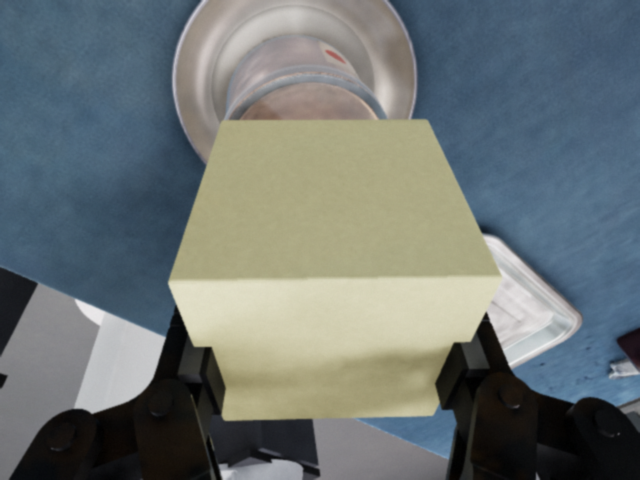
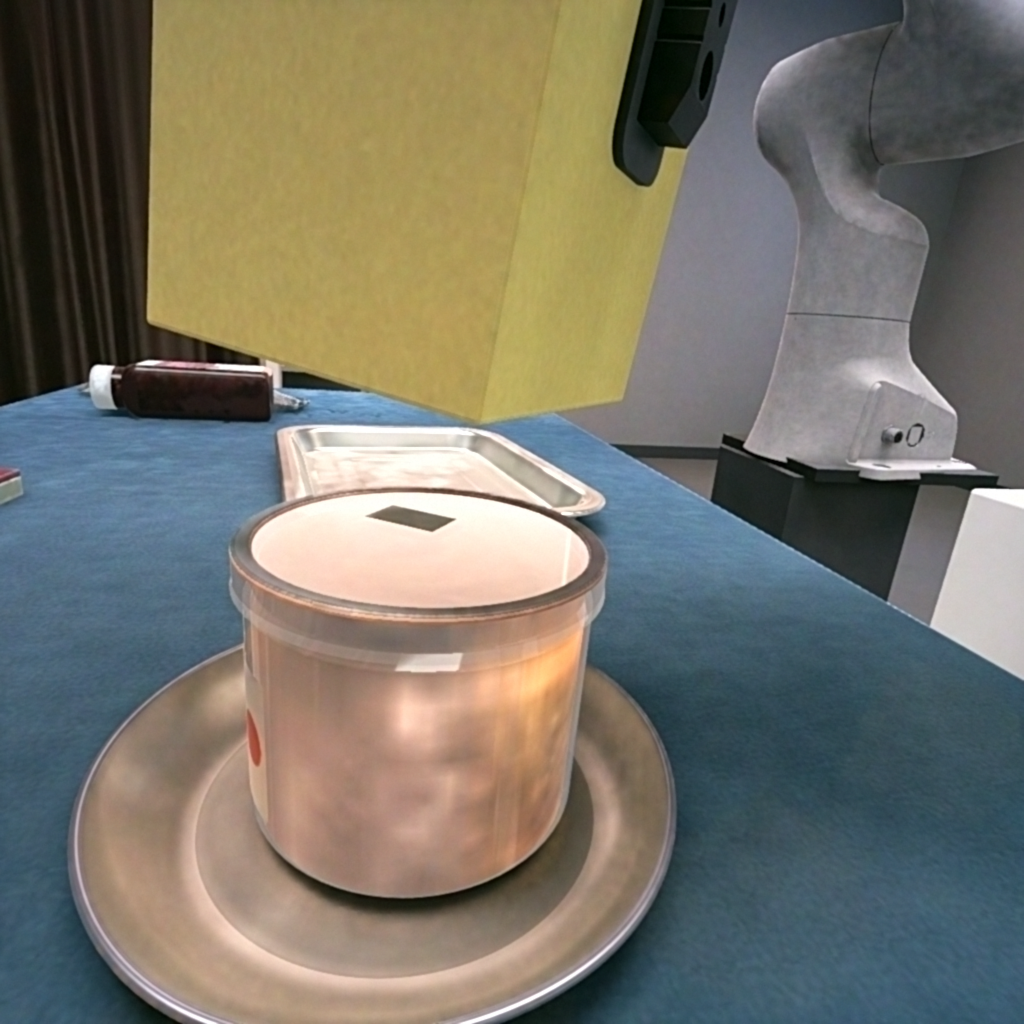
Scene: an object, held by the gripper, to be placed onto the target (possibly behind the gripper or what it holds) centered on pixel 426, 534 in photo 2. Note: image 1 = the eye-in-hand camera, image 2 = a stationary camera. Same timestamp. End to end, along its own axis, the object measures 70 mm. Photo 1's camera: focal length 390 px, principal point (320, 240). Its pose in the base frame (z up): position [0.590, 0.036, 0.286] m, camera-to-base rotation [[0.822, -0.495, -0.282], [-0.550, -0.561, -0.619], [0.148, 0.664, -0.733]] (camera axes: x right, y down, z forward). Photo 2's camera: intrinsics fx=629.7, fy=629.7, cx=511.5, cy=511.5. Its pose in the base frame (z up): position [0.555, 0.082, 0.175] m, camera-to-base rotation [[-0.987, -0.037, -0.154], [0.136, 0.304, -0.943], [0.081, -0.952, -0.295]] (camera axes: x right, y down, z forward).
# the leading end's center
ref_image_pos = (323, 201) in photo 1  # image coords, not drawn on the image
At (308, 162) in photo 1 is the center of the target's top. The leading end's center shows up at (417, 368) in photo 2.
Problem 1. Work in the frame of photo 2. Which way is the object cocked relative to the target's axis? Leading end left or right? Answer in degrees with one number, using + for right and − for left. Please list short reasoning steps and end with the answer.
Leading end at (417, 368)
50 mm back along its center line: (459, 92)
If it were straight, that would be at (427, 89)
The difference has a component of 33.0 px right
At about 5.58 px/mm, that's 33.0 / 5.58 = 5.9 mm
Its back end leans asin(5.9 / 50) = 7° that way, so its leading end points left
Answer: -7

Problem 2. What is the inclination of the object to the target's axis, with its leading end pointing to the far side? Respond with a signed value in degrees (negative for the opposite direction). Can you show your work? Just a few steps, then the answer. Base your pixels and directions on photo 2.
If it were straight, the object would be seen about 85° from end-on
It's seen about 83° from end-on
Its back end leans 85 - 83 = 2° to the near side, so its leading end points to the far side
Answer: 2

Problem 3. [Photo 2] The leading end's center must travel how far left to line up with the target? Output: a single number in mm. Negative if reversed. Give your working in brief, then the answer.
Leading end at (417, 368), target at (426, 534)
Gap along the axis ≈ 37.3 mm
Pushed straight on, it lands at (410, 538)
Its miss has a component of 15.8 px left
Scale that way ≈ 4.47 px/mm
Offset = 15.8 / 4.47 = 3.5 mm
Answer: -3.5

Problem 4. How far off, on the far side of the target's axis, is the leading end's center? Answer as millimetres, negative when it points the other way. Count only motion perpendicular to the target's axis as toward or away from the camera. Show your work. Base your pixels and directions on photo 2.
Photo 2: leading end at (417, 368), target at (426, 534)
Photo 1: leading end at (323, 201), target at (308, 162)
Let g be the gap along the axis, d the offset away from photo 2's camera, and s the offset to the right in photo 2
s ≈ -3.5 mm
In photo 2 it looks 34.1 mm out along the axis: 0.94 g + 0.34 d = 34.1
In photo 1 it looks 16.0 mm out along the axis: 0.52 g + 0.79 d + 0.32 s = 16.0
Solving: g = 37.3 mm, d = -2.9 mm
Answer: -2.9

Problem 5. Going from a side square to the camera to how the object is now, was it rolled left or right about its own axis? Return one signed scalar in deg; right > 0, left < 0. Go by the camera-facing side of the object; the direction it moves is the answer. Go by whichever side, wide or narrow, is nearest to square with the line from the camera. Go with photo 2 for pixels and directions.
-34
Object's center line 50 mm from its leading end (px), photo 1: (329, 304)
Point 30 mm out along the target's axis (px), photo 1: (317, 200)
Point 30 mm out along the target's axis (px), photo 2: (432, 403)
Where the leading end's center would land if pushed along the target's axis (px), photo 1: (311, 154)
